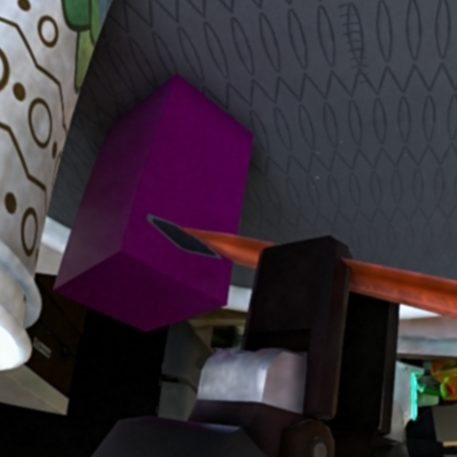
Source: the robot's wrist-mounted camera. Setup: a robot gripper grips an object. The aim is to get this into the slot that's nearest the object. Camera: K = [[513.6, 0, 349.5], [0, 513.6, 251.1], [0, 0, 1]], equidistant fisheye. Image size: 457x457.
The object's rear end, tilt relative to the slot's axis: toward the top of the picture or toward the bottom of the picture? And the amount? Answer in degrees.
Down, 21.7°
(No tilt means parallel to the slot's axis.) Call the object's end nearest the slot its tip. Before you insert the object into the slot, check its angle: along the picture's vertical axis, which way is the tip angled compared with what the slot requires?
Up
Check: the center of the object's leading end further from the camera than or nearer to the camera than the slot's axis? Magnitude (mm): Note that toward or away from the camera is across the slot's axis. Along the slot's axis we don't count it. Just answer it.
Nearer, 7 mm
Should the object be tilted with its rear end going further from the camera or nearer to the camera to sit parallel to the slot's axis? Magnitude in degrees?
Further, 14.1°
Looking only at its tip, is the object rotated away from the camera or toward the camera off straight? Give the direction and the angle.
Away from the camera, 14.1°
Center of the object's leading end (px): [208, 246]
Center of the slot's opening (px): [185, 240]
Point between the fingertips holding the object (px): [336, 268]
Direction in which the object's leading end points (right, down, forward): [-0.79, -0.15, 0.60]
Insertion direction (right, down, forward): [-0.81, 0.28, 0.51]
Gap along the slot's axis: 16 mm
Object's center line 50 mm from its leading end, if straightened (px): [342, 186]
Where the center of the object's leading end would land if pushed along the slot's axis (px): [177, 260]
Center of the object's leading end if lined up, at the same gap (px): [216, 225]
